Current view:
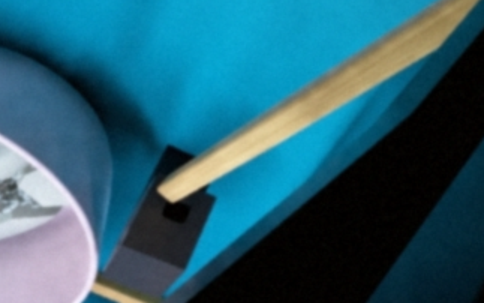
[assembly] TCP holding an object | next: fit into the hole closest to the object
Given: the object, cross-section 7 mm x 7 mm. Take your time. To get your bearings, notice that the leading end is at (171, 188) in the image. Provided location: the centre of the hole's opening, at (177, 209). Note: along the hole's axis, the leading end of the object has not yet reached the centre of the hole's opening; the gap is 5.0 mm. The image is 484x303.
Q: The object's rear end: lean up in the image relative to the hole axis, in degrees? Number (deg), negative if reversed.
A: -12
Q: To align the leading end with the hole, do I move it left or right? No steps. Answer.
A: right
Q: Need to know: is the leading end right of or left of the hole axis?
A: left
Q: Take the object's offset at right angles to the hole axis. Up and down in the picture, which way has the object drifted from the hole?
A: Up
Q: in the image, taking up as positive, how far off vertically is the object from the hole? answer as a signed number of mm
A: +4.6 mm
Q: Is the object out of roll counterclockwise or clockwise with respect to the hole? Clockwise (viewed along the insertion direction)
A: clockwise
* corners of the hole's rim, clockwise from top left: (171, 194), (193, 203), (183, 225), (160, 215)
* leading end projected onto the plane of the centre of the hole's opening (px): (167, 193)
